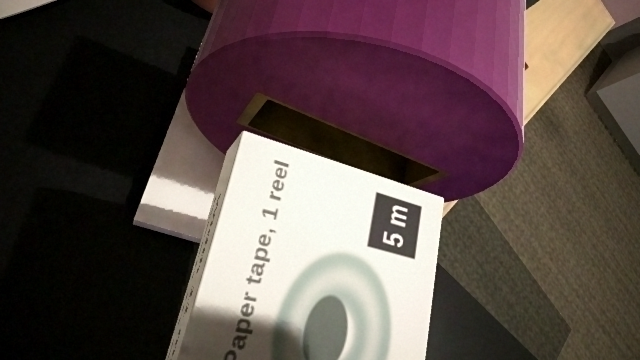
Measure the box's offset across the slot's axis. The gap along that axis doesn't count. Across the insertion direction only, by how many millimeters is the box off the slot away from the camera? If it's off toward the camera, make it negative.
-10.0 mm
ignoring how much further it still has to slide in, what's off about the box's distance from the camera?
it's too close
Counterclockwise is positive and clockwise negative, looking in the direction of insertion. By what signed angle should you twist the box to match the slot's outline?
-2°
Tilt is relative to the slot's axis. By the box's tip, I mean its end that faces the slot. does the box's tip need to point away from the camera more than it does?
yes
